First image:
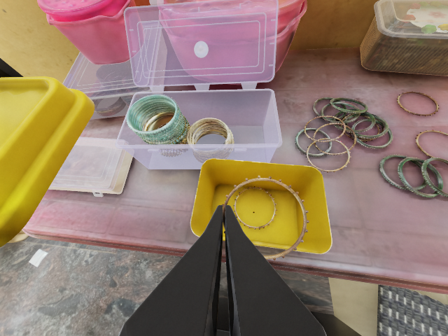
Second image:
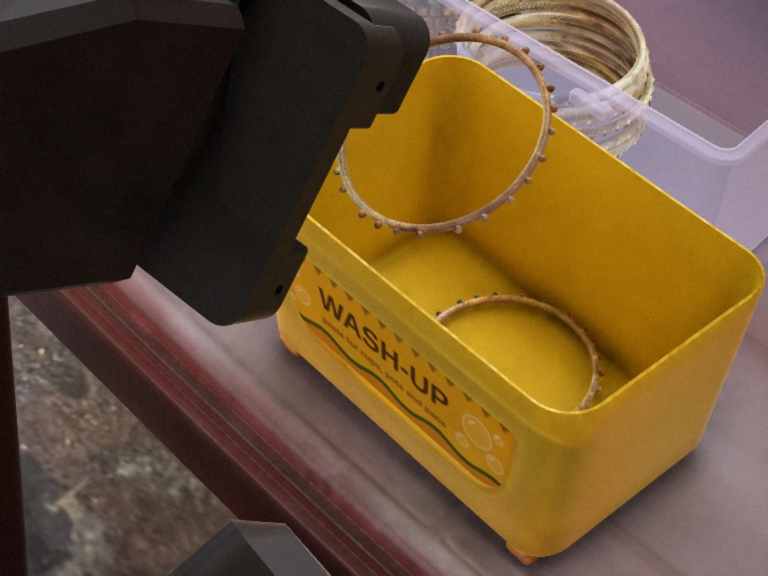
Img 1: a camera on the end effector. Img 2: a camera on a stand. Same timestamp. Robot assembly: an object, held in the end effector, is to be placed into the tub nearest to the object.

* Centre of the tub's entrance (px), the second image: [503, 217]
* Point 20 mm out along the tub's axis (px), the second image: [509, 161]
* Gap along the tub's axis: 42.7 mm
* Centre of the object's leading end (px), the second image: [444, 133]
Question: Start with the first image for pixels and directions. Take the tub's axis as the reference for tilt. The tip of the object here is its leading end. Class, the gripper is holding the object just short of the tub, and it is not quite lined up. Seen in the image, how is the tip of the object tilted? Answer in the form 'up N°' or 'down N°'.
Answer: up 28°
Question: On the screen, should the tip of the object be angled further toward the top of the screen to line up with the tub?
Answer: No
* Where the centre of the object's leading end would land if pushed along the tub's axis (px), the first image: [256, 225]
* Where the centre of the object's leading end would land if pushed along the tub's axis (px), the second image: [435, 258]
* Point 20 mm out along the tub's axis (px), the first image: [260, 192]
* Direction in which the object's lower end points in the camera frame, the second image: [0.37, 0.41, 0.83]
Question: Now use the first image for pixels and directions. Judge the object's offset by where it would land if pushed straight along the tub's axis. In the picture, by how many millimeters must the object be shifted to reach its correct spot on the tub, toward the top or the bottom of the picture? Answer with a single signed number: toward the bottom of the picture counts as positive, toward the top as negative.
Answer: -24.5 mm
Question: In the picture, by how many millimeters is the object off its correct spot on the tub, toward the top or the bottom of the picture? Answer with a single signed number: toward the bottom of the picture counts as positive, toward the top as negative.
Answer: +24.5 mm
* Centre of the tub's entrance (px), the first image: [258, 199]
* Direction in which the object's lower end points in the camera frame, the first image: [0.19, -0.05, 0.98]
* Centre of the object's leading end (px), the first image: [262, 217]
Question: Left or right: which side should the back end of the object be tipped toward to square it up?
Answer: Right
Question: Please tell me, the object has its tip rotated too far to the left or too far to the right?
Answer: Too far to the right.
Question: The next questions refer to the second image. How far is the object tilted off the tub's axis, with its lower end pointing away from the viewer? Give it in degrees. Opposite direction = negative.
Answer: 20
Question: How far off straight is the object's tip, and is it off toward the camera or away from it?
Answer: 20°, away from the camera
